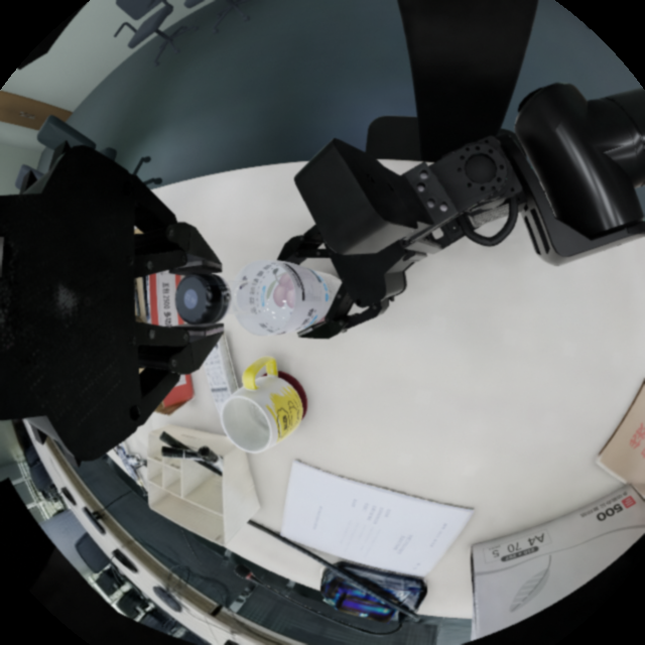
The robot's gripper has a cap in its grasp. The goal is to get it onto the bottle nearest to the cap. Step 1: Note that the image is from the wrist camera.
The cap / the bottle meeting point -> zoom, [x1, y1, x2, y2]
[170, 250, 280, 360]
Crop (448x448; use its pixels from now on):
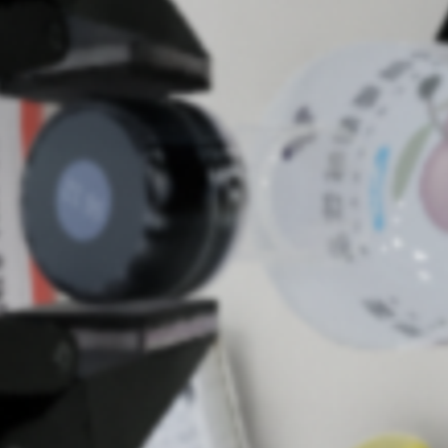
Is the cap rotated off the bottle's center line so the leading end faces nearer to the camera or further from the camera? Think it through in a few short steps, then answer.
Leading end at (170, 198)
20 mm back along its center line: (84, 199)
If it were straight, that would be at (78, 199)
The difference has a component of 5.3 px nearer to the camera
At about 4.5 px/mm, that's 5.3 / 4.5 = 1.2 mm
Its rear end leans asin(1.2 / 20) = 3° that way, so its leading end points further from the camera
So: Further
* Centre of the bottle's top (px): (253, 193)
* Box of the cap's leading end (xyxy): [99, 98, 250, 299]
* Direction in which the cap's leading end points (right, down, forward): [0.29, -0.08, 0.95]
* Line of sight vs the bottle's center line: 39 degrees
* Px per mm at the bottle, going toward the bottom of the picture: 5.7
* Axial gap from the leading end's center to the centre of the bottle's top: 23.2 mm
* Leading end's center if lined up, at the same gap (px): (163, 193)
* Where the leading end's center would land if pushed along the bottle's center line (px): (260, 197)
